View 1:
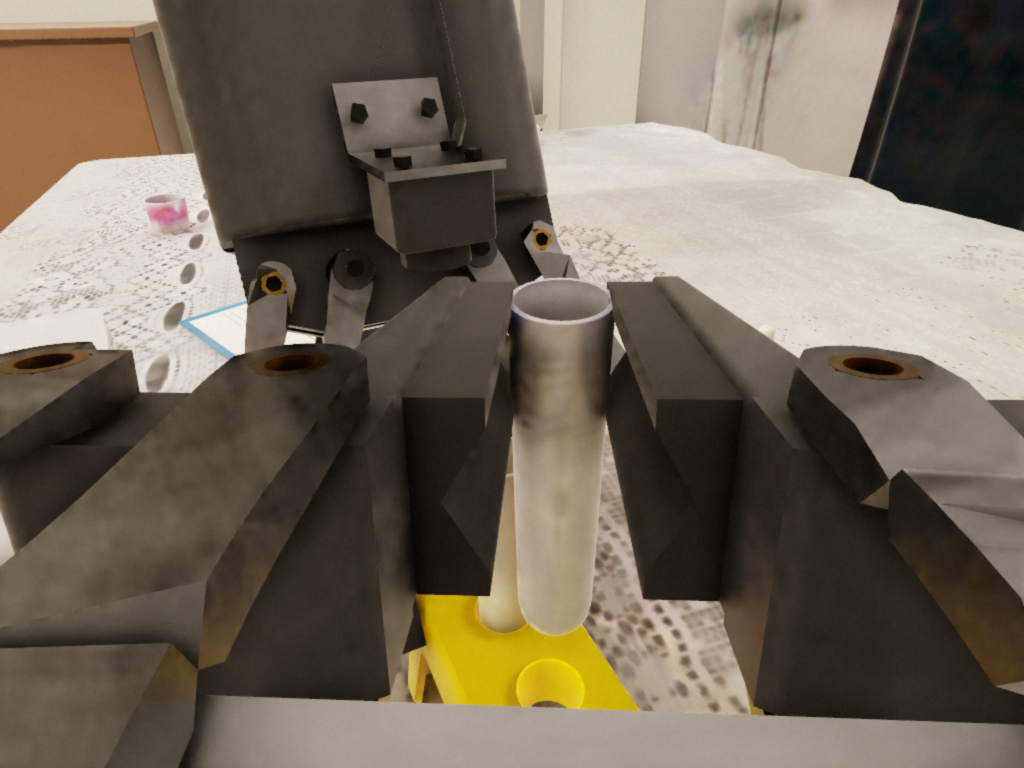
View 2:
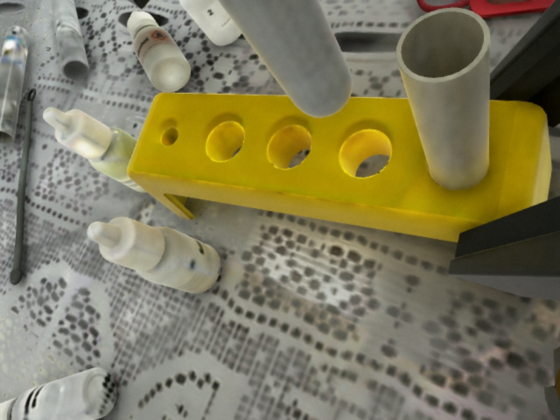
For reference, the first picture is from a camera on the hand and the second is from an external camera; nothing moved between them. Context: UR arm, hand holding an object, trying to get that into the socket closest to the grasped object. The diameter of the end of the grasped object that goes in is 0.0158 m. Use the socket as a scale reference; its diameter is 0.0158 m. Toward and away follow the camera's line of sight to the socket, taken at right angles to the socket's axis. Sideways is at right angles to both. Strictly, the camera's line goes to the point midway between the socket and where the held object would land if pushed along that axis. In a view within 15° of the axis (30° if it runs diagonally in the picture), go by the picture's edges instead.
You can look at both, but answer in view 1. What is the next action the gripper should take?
Shift the object 2.3 mm farther from the camera. Then slide it straight in.
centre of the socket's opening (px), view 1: [550, 688]
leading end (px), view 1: [554, 614]
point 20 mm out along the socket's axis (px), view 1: [552, 636]
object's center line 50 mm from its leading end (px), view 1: [558, 432]
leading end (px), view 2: [328, 98]
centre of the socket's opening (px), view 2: [364, 153]
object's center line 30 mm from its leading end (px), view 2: [278, 14]
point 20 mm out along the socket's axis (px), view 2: [346, 122]
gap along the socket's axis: 30.5 mm
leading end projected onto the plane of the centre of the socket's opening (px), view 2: [359, 149]
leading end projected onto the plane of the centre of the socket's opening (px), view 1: [550, 697]
